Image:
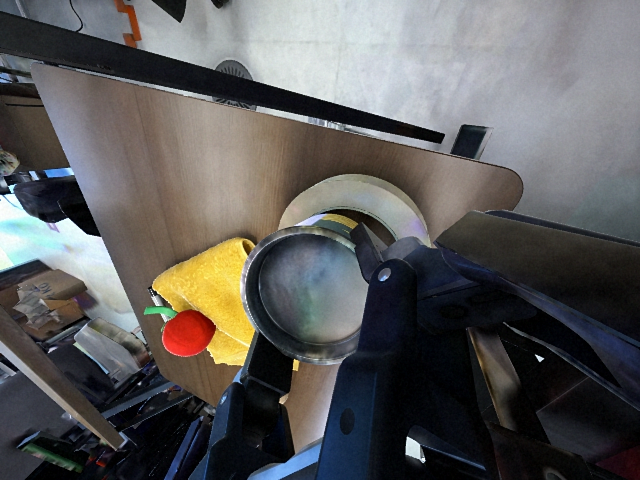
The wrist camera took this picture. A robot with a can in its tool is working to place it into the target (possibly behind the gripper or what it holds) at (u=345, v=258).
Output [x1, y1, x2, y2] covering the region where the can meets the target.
[240, 160, 450, 370]
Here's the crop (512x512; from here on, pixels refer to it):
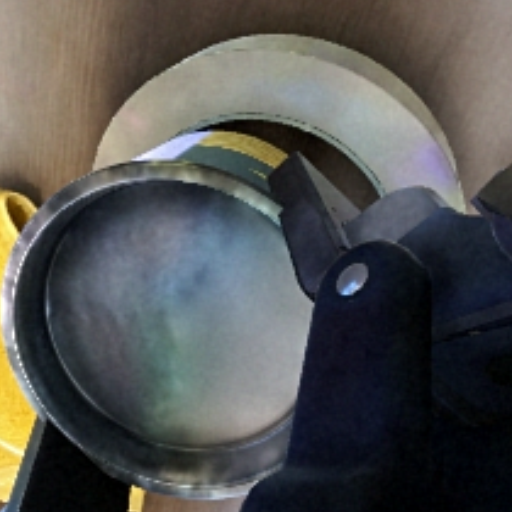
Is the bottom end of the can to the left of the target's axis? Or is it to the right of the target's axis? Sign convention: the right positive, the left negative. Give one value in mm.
-10
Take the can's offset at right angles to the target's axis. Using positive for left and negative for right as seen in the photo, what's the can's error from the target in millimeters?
+10 mm
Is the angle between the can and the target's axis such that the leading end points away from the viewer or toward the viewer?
Away
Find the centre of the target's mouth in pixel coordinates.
[256, 240]
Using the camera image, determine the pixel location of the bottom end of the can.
[217, 242]
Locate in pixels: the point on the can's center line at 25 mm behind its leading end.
[200, 276]
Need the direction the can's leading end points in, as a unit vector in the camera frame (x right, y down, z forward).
[0.20, -0.24, 0.95]
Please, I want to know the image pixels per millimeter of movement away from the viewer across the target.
2.7
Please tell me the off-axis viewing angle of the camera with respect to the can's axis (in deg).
21°
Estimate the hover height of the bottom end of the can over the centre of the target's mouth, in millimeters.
11 mm
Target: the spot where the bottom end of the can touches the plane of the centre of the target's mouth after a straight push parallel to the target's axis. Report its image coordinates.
[228, 223]
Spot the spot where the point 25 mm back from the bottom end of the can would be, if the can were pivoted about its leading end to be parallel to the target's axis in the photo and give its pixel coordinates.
[187, 295]
